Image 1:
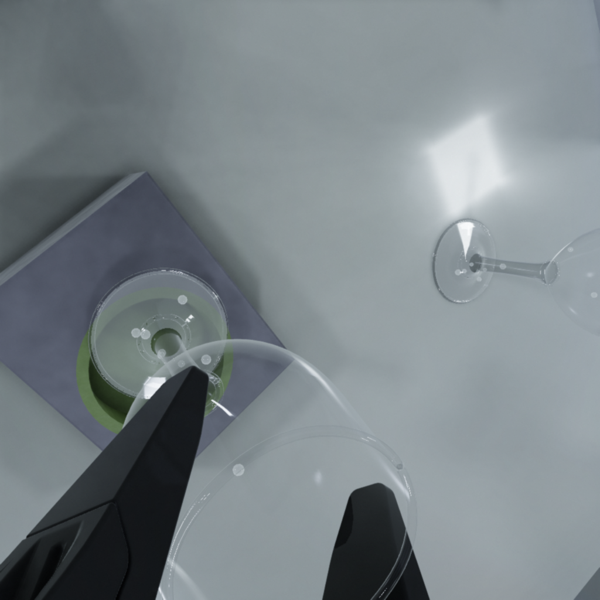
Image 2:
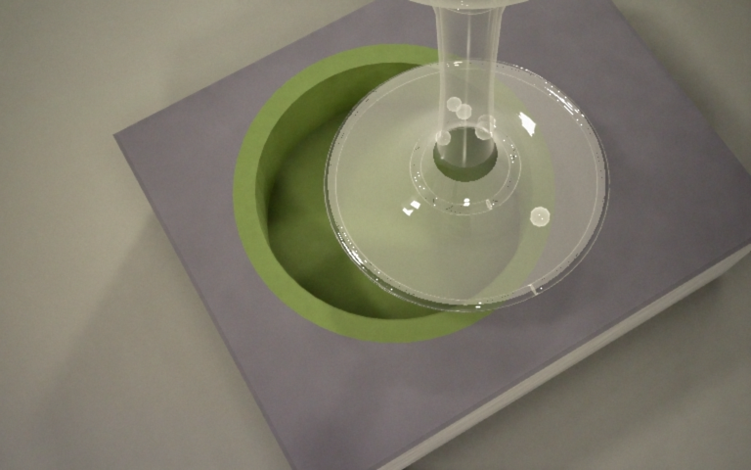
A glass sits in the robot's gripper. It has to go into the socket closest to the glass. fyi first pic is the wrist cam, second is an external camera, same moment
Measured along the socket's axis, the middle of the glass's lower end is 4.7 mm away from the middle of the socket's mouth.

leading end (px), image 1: [160, 333]
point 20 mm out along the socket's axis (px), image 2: [393, 142]
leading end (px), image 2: [465, 180]
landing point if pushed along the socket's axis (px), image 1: [157, 331]
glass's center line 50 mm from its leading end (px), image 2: [466, 25]
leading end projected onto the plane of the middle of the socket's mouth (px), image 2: [463, 189]
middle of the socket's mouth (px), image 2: [393, 184]
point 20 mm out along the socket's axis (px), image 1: [173, 378]
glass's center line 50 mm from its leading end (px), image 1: [190, 379]
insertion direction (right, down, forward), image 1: [-0.48, -0.16, 0.86]

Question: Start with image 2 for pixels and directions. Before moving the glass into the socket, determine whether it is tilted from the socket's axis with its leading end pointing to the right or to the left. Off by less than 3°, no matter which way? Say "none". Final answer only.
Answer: right

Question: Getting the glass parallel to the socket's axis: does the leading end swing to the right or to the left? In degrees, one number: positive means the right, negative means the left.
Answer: -4.7
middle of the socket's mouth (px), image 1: [160, 364]

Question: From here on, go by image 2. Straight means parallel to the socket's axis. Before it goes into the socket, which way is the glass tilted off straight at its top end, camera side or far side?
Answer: Far side

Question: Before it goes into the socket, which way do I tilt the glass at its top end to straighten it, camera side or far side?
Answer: Camera side

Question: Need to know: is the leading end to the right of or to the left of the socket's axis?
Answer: right

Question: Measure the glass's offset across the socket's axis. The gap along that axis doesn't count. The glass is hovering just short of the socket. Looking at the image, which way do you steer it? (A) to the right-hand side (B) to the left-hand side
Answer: B
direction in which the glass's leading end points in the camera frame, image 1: [-0.42, -0.25, 0.87]

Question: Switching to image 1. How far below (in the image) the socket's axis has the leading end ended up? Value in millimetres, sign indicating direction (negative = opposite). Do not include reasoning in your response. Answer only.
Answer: -14

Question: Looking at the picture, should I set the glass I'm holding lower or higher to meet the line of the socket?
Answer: lower

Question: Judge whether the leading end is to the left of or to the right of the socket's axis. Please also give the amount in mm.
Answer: 0 mm
